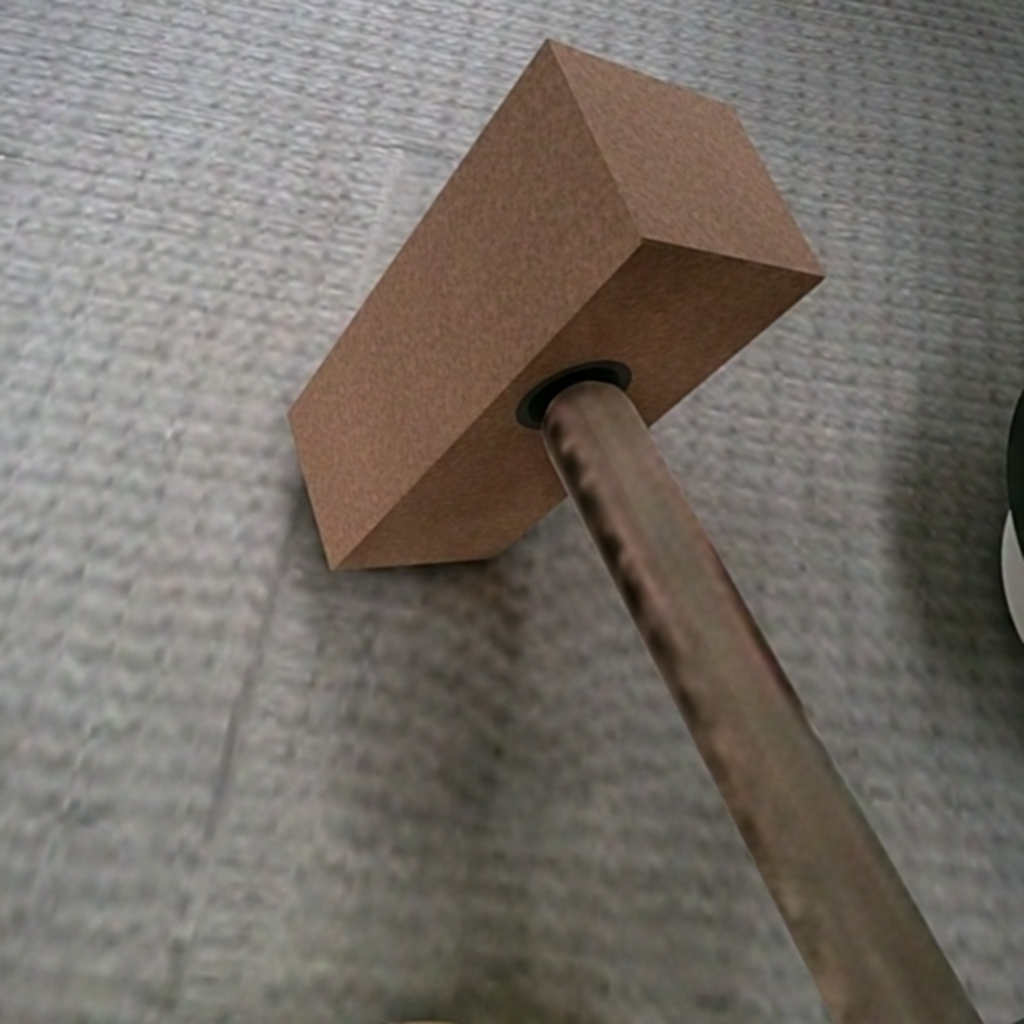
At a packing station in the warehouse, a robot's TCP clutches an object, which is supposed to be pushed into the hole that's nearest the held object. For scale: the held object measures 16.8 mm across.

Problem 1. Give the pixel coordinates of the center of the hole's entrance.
x=574, y=396
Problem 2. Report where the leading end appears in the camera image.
x=576, y=403
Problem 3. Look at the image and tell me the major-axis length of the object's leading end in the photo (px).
78 px
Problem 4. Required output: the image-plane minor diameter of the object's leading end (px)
44 px
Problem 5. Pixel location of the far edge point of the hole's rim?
x=581, y=415
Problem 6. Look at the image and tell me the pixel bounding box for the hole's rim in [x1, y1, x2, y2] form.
[527, 367, 620, 423]
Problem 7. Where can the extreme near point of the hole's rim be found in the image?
x=565, y=375
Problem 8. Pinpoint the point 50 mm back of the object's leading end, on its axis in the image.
x=706, y=646
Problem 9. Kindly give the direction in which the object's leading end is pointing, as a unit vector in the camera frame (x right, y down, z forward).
[-0.35, -0.79, 0.51]
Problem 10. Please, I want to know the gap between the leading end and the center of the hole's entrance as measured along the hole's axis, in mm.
1.2 mm
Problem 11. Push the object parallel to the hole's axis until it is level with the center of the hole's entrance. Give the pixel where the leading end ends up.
x=574, y=397
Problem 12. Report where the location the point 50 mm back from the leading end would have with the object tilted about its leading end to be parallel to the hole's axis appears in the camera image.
x=685, y=668
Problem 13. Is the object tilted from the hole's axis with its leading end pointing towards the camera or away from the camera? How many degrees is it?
Away, 9 deg
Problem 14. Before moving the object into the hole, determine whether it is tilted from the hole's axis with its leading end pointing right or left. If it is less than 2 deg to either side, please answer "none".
Left
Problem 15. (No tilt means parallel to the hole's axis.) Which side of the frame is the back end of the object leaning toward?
Right
